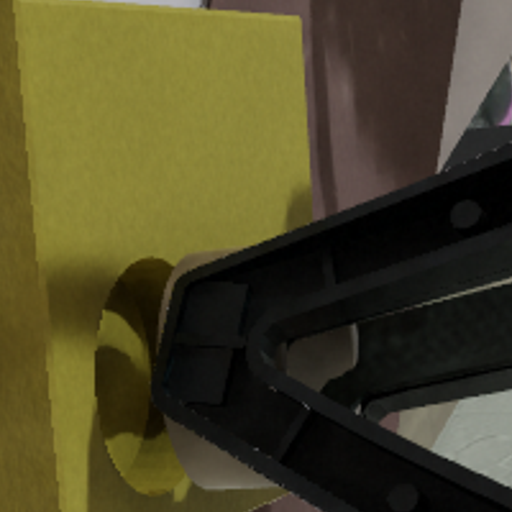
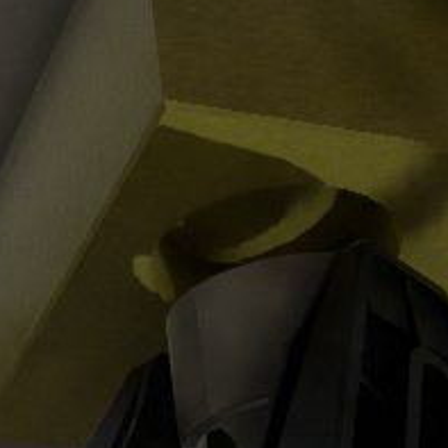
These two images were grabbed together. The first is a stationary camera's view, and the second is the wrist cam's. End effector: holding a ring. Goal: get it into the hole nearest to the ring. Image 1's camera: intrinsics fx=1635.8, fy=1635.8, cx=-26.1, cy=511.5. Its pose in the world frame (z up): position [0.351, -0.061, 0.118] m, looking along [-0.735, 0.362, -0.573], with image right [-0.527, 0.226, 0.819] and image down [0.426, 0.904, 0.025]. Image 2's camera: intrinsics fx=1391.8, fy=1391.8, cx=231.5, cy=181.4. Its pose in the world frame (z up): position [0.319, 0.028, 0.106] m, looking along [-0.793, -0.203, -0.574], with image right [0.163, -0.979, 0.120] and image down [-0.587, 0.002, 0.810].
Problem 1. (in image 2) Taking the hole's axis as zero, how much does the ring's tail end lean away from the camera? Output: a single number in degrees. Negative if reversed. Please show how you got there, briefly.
Leading end at [293, 310]
10 mm back along its center line: [308, 405]
If it were straight, that would be at [308, 401]
The difference has a component of 4.5 px away from the camera
At about 4.58 px/mm, that's 4.5 / 4.58 = 1.0 mm
Its tail end leans asin(1.0 / 10) = 6° that way, so its leading end points towards the camera
Final answer: 6
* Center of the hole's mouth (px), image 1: [155, 376]
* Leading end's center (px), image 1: [205, 371]
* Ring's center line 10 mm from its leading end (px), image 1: [295, 363]
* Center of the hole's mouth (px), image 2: [275, 259]
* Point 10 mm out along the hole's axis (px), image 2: [289, 344]
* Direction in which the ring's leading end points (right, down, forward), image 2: [-0.12, -0.86, 0.49]
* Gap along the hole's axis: 6.6 mm
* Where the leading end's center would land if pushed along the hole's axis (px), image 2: [284, 255]
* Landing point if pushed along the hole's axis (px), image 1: [151, 372]
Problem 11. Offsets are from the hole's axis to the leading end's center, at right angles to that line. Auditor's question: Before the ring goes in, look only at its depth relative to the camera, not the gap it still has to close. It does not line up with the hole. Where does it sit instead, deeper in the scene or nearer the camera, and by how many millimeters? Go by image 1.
Nearer the camera, 0.9 mm
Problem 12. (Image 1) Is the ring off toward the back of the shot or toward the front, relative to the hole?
Toward the front
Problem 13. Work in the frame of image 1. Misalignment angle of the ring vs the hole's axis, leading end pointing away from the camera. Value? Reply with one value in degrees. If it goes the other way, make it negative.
-5
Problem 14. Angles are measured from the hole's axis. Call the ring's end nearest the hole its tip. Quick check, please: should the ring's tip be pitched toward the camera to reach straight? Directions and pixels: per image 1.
No
